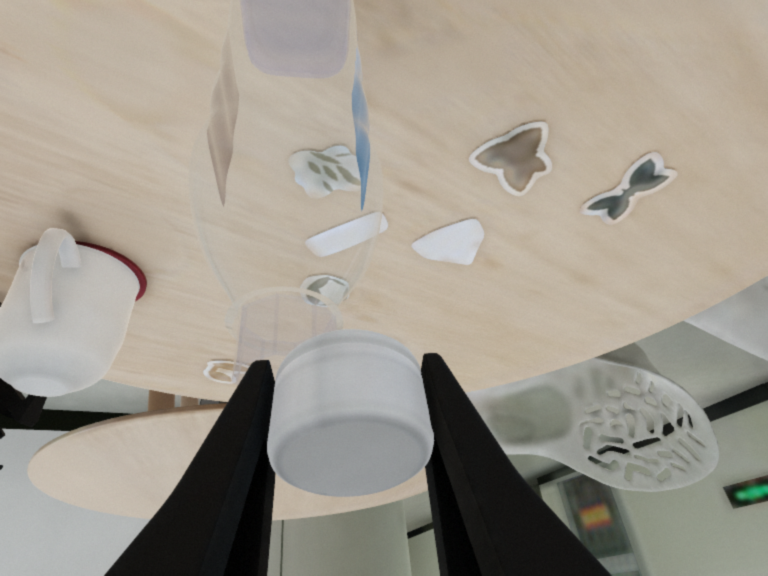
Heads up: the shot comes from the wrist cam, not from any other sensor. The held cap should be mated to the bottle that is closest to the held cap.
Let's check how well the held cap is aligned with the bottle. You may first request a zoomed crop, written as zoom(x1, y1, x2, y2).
zoom(160, 140, 580, 560)
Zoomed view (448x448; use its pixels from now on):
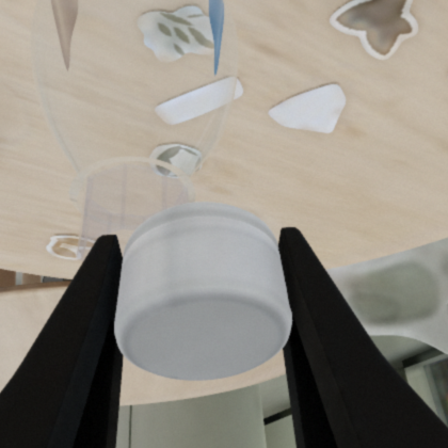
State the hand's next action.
Swing the held cap's rear end 14 degrees away from the camera, pivoting on its leading end. Move the held cap 15.4 mm left and 14.5 mm away from the camera. Then slide it straight on.
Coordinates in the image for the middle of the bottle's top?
(133, 252)
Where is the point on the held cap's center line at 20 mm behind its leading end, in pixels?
(205, 335)
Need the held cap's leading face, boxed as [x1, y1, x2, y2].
[127, 197, 274, 291]
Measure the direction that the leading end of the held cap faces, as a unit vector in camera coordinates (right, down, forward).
[-0.09, -0.65, 0.76]
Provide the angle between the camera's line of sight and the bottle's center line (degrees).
65 degrees
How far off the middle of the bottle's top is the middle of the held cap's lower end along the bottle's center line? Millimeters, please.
6.4 mm
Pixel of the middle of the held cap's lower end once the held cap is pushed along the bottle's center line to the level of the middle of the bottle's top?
(200, 222)
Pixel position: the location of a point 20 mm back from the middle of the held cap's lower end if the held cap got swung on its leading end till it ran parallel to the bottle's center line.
(206, 345)
